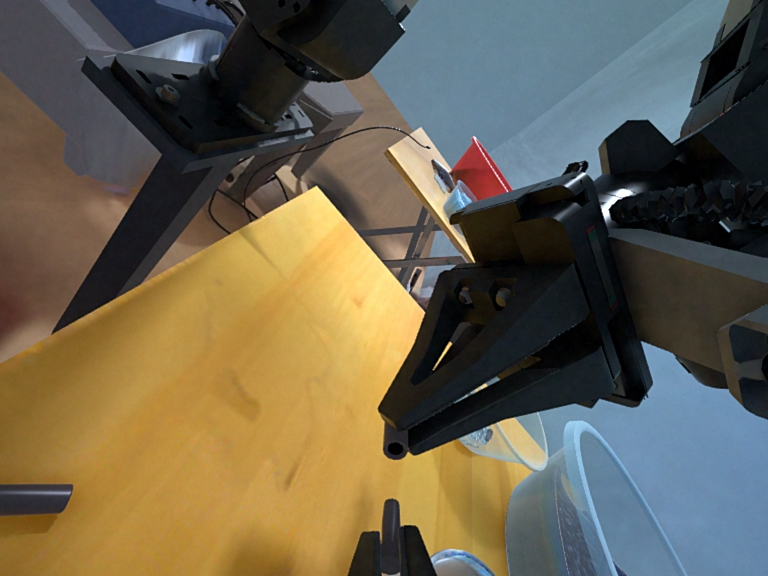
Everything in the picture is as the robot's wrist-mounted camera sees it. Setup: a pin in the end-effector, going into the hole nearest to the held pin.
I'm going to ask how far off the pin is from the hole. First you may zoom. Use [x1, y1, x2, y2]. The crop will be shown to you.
[290, 366, 500, 576]
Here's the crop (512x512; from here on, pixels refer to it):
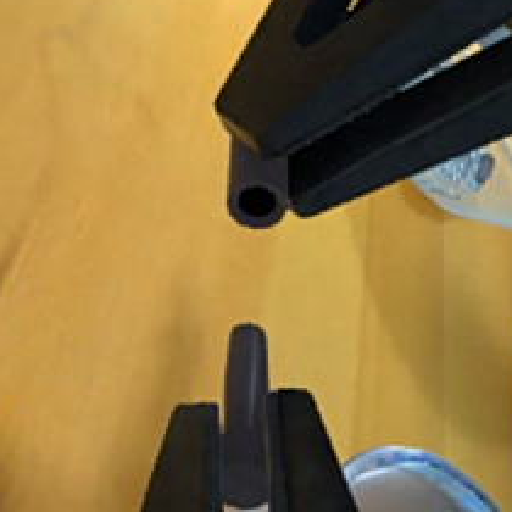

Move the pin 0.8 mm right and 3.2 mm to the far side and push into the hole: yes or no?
No. That move goes the wrong way. Shift the pin 0.8 mm right and 3.2 mm to the near side. Then guide it straight in.
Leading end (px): (247, 337)
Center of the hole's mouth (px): (256, 205)
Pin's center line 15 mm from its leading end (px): (243, 476)
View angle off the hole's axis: 44°
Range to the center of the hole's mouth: 12.3 cm
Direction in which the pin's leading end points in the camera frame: [0.05, -0.31, 0.95]
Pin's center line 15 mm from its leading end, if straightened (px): (244, 475)
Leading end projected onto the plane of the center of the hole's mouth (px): (250, 223)
